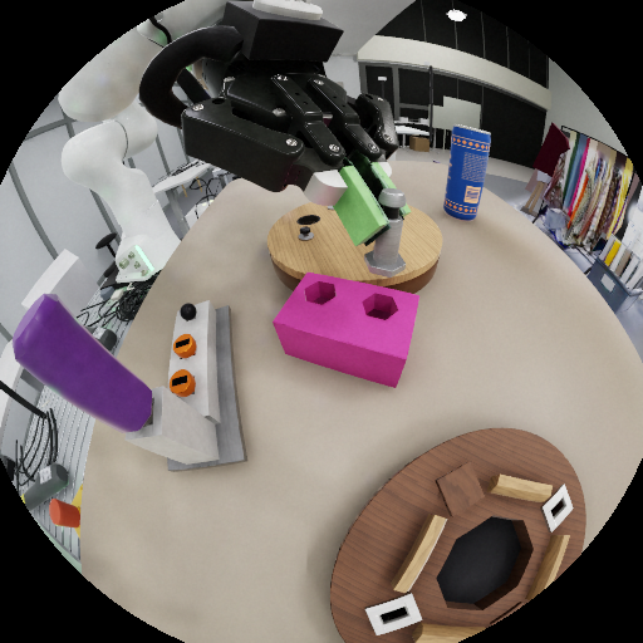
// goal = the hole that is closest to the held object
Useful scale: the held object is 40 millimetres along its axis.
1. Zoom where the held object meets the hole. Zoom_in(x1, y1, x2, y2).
zoom_in(330, 170, 520, 360)
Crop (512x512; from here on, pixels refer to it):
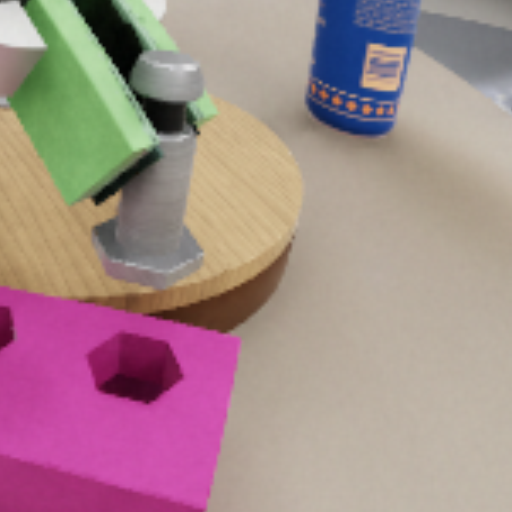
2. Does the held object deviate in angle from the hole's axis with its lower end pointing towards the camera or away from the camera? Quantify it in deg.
Towards, 2°
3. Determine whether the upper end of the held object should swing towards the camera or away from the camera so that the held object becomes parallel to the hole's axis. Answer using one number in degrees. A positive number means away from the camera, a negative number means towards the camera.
-2
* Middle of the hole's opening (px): (134, 365)
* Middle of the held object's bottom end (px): (145, 259)
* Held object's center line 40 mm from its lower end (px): (170, 58)
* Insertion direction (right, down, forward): [0.10, 0.64, 0.76]
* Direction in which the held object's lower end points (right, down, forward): [0.04, 0.66, 0.75]
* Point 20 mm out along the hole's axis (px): (141, 297)
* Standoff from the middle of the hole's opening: 29.7 mm
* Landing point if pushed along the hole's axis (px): (134, 366)
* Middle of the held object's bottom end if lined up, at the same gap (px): (144, 258)
